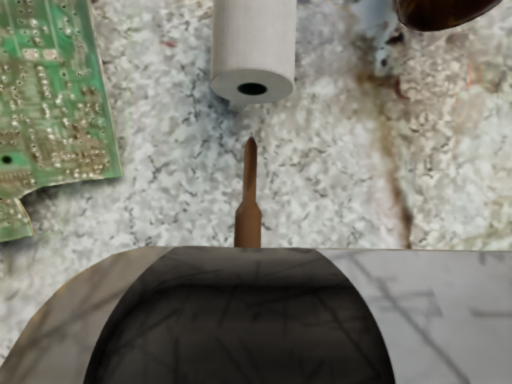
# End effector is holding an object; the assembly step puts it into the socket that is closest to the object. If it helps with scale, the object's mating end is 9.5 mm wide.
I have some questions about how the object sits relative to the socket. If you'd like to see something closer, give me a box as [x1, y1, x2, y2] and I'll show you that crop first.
[140, 20, 380, 260]
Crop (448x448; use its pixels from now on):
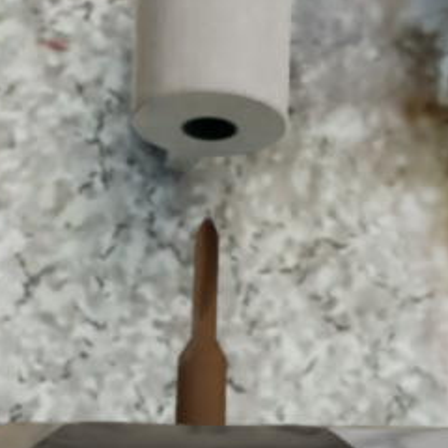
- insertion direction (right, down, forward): [0.03, -1.00, 0.00]

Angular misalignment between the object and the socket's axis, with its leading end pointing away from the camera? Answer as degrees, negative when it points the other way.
+12.3

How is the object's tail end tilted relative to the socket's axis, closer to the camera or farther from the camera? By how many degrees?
closer, 12.3°

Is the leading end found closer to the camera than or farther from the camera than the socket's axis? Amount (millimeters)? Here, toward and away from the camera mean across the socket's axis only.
closer, 6.0 mm

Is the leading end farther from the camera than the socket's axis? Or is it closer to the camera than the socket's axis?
closer
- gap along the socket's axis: 18.5 mm
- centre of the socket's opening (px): x=209, y=129
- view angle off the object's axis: 63.7°
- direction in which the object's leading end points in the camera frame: [0.03, -0.98, 0.21]
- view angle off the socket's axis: 67.2°
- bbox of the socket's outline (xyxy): [183, 118, 235, 139]
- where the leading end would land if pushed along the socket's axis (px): x=210, y=117
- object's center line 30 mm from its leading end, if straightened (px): x=204, y=350
